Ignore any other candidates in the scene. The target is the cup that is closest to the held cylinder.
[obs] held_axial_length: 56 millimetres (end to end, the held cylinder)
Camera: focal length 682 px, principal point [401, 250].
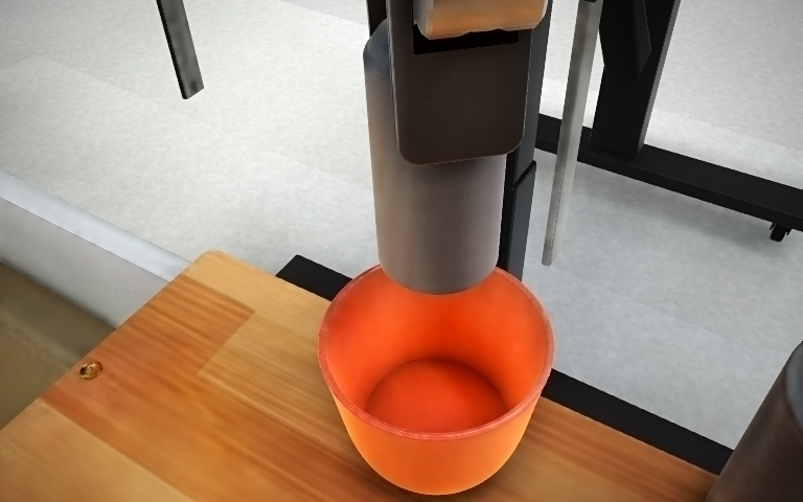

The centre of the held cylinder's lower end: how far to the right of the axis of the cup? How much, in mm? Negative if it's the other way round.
0.7
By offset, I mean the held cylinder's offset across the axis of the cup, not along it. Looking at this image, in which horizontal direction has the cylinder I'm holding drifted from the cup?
To the right.
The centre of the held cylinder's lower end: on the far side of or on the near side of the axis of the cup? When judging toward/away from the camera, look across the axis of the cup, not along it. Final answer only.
far side
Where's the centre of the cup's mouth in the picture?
[435, 334]
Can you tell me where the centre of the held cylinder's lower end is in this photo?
[437, 252]
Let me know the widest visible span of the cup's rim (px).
221 px
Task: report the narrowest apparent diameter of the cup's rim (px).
174 px
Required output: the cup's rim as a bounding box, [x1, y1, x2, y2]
[325, 256, 546, 431]
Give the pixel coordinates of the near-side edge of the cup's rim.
[434, 432]
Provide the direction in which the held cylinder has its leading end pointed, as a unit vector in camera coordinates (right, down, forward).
[0.04, 0.72, 0.69]
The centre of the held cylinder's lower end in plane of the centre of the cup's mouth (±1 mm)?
no
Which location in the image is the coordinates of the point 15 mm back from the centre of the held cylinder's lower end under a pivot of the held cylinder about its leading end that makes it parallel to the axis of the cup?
[438, 204]
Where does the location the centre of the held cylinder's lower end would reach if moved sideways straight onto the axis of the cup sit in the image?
[435, 277]
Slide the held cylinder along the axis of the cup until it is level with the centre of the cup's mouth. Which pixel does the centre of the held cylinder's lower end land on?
[437, 309]
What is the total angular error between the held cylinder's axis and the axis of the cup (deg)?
1°
